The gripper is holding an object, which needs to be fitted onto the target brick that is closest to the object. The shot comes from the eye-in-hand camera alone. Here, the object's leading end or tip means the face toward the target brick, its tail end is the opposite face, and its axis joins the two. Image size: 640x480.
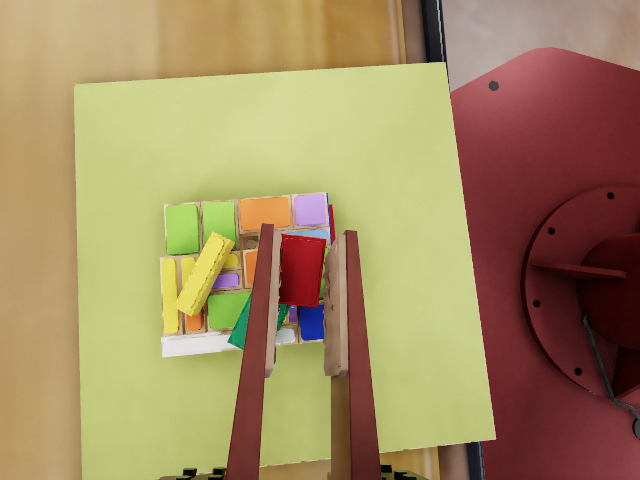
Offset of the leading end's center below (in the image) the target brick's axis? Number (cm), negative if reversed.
-1.7
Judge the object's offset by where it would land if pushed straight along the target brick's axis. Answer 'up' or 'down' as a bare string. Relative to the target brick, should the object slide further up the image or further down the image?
down
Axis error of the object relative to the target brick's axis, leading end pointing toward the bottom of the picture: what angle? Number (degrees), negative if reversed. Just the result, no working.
-10
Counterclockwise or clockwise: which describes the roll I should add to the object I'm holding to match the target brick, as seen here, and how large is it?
Clockwise, 19°.
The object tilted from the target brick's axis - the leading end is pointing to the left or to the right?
Left
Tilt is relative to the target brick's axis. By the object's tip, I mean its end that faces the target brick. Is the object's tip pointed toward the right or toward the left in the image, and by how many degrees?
Toward the left, 6°
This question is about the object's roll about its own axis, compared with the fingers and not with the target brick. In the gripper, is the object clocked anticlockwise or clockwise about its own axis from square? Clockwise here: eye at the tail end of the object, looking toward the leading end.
Clockwise
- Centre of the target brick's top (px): [264, 312]
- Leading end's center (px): [297, 267]
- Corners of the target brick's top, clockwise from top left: [265, 268], [298, 283], [263, 357], [229, 341]
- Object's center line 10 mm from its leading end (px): [299, 271]
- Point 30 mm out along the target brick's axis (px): [253, 320]
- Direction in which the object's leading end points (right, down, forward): [-0.14, -0.06, 0.99]
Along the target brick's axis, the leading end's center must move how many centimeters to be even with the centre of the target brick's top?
Unclear from nearly end-on: about 0 to 1 cm. A side view would help.
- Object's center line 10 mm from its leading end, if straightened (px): [296, 266]
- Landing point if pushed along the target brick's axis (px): [297, 267]
